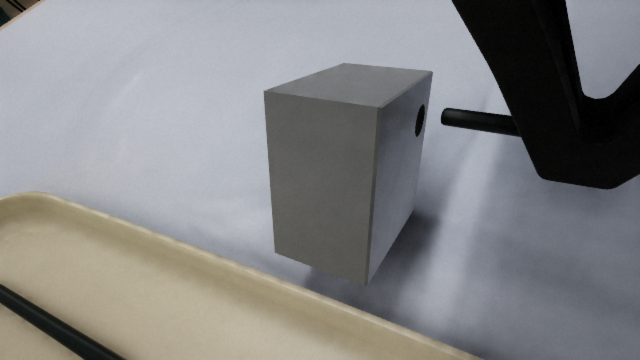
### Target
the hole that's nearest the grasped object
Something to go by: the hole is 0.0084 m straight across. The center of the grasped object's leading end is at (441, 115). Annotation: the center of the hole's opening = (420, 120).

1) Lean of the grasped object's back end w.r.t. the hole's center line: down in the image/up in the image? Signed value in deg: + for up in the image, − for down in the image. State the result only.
0
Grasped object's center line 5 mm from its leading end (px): (463, 118)
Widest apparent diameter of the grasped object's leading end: 18 px
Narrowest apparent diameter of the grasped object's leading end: 3 px
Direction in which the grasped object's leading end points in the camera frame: [-0.87, -0.22, 0.44]
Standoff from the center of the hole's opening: 0.5 cm
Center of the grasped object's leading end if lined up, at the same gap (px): (441, 123)
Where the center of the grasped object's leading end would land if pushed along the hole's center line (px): (420, 112)
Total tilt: 1°
